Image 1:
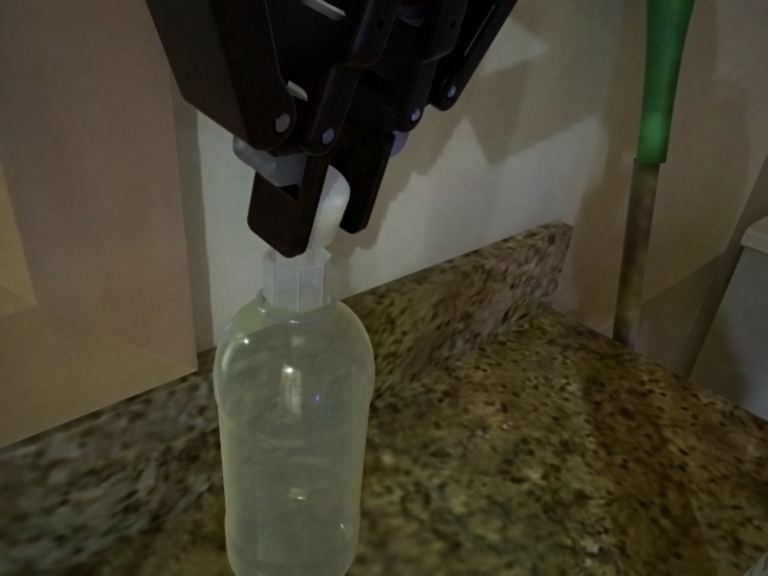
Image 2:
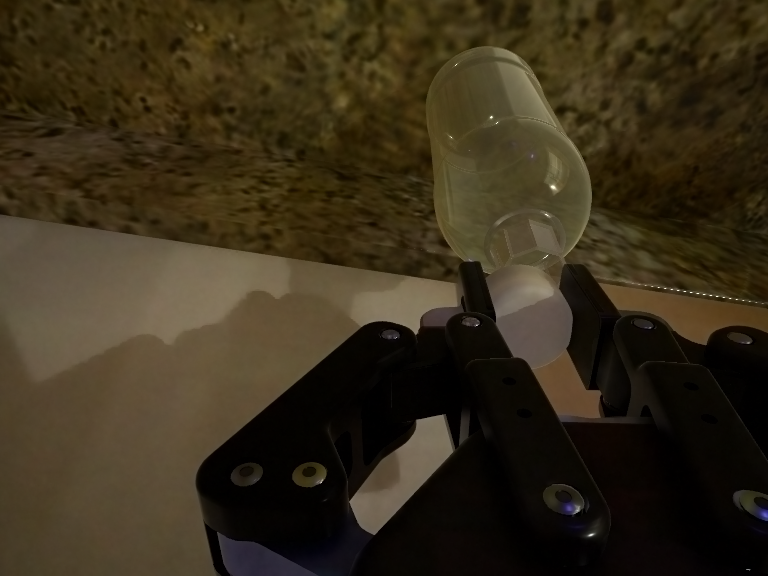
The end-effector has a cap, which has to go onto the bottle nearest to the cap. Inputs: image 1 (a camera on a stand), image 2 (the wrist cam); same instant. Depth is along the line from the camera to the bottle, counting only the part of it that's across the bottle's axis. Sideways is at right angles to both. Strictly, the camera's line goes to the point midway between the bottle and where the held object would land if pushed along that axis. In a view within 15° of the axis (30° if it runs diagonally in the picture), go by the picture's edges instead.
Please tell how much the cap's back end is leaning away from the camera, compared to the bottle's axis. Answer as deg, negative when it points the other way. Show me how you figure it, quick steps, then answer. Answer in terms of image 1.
If it were straight, the cap would be seen about 66° from end-on
It's seen about 55° from end-on
Its back end leans 66 - 55 = 11° closer to the camera, so its leading end points farther from the camera
Answer: -11

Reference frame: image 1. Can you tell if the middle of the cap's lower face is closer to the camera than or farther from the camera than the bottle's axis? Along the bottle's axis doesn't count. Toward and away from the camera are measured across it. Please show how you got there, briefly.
Image 1: leading end at (296, 222), bottle at (297, 254)
Image 2: leading end at (516, 305), bottle at (533, 274)
Let g be the gap along the axis, d the offset away from image 1's camera, and s the offset to the right in image 1
s ≈ -0.4 mm
In image 1 it looks 10.9 mm out along the axis: 0.89 g + 0.46 d = 10.9
In image 2 it looks -7.9 mm across the axis (right is positive): -0.92 d - 0.39 s = -7.9
Solving: g = 7.7 mm, d = 8.8 mm
Answer: Farther
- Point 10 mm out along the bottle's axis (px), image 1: (297, 227)
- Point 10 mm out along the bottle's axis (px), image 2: (539, 294)
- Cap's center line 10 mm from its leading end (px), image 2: (521, 318)
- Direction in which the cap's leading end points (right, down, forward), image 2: [0.07, -0.35, 0.93]
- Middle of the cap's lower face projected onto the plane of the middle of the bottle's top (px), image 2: (512, 290)
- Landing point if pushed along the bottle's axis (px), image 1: (296, 243)
